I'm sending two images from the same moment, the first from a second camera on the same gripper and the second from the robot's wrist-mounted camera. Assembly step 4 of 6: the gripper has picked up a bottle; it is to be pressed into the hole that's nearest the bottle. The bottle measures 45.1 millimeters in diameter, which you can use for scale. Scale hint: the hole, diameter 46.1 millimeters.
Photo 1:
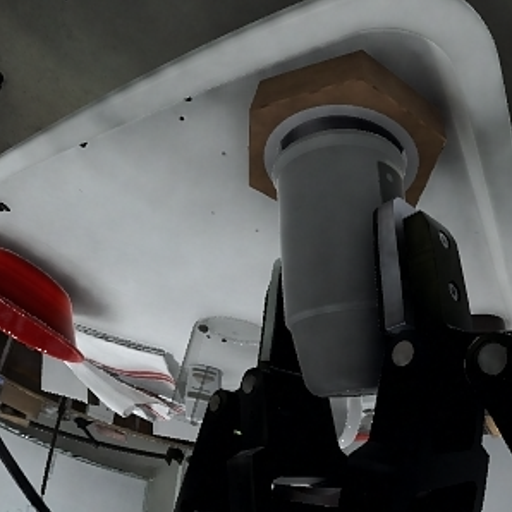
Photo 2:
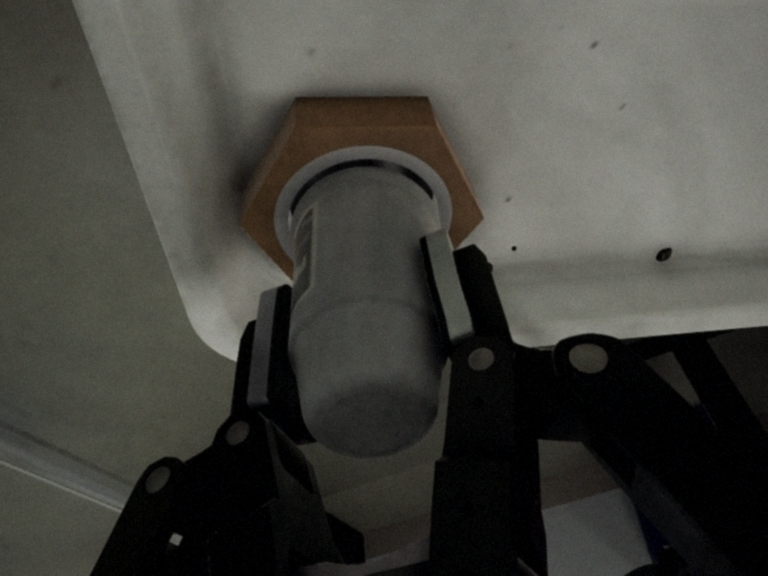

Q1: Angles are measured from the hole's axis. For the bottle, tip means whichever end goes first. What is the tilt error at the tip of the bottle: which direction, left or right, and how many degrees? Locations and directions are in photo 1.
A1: Left, 7°
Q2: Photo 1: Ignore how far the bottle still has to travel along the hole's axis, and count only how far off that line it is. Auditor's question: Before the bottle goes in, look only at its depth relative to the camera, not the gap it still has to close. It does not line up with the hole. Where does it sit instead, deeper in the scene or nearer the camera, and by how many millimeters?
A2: Nearer the camera, 1 mm
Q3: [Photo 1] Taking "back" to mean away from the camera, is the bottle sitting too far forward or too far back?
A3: too far forward
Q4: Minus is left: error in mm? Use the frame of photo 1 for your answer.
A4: -1 mm
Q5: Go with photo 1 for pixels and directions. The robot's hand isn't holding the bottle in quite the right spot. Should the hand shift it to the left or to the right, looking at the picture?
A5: It should shift it to the right.
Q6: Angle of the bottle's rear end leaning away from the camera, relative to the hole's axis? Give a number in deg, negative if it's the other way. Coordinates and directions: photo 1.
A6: 6
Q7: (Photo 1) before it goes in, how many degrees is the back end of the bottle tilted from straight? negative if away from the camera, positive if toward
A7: -6°
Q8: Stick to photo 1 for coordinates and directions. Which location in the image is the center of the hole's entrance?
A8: (340, 166)
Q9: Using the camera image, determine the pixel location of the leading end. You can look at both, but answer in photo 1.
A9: (338, 172)
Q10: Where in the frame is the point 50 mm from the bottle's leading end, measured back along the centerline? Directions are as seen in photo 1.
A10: (352, 314)
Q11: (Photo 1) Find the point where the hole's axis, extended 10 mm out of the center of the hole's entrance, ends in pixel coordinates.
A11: (339, 188)
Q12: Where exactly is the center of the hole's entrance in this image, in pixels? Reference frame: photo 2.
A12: (364, 223)
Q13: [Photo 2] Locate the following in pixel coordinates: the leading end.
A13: (366, 233)
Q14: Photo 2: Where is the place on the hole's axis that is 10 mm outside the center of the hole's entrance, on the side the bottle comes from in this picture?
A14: (366, 244)
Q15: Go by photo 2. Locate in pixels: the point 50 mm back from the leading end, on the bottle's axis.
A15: (368, 347)
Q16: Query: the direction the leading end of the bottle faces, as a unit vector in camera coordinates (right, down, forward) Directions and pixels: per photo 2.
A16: [-0.04, -0.61, 0.79]
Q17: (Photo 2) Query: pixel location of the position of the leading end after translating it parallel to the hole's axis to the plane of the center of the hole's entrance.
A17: (365, 225)
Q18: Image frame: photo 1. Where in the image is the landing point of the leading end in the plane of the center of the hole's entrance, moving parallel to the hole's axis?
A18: (339, 164)
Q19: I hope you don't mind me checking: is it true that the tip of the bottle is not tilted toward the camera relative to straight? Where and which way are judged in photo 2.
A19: Yes
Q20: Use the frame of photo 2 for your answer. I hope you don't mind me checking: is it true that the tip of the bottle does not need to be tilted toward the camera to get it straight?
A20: No
